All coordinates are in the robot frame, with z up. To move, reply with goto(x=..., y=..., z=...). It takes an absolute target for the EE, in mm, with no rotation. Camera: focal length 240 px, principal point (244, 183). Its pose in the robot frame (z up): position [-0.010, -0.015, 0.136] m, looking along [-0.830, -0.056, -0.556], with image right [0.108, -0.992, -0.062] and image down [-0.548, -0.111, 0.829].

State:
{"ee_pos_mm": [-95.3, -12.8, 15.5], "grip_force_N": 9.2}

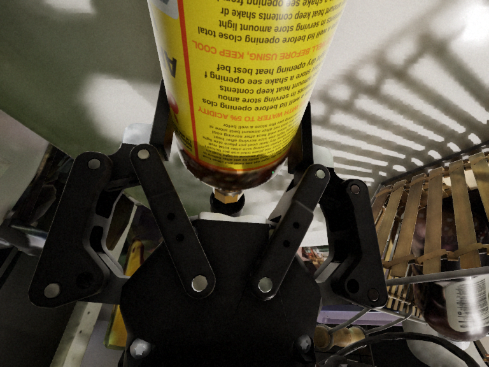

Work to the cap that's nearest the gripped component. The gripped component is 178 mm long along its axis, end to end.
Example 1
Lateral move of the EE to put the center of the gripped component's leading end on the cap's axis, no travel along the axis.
goto(x=-95.3, y=-13.1, z=17.1)
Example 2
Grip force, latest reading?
9.2 N
